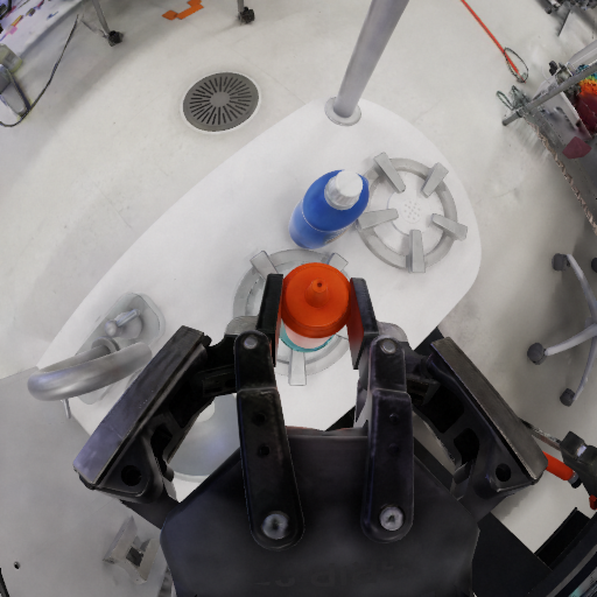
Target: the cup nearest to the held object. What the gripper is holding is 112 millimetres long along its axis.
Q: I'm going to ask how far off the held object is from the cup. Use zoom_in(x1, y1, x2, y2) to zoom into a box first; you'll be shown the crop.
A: zoom_in(230, 260, 420, 450)
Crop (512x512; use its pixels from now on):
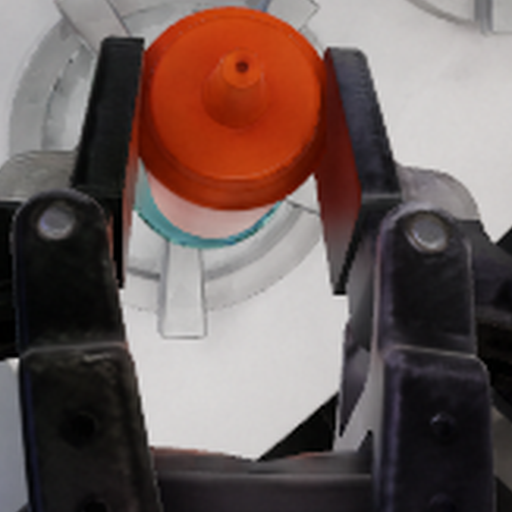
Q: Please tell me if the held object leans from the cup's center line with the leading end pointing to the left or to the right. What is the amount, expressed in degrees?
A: Right, 5°
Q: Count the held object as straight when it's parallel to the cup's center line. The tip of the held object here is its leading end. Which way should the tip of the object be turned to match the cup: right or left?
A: Left
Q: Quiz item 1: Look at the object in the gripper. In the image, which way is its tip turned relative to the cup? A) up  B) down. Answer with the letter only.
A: B
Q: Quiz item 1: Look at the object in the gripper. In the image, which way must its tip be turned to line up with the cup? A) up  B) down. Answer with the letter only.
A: A
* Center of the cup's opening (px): (207, 167)
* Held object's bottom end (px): (213, 174)
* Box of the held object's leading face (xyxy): [148, 111, 277, 238]
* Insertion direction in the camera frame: [-0.09, -0.04, 0.99]
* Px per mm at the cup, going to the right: 3.5
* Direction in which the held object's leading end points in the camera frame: [0.00, 0.22, 0.98]
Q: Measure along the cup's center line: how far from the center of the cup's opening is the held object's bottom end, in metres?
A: Can't tell exactly when looking along the axis: probably 0.0090 to 0.0330 m. A side view would help.
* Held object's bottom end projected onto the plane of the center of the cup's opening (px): (207, 168)
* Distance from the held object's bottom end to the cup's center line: 0.0003 m
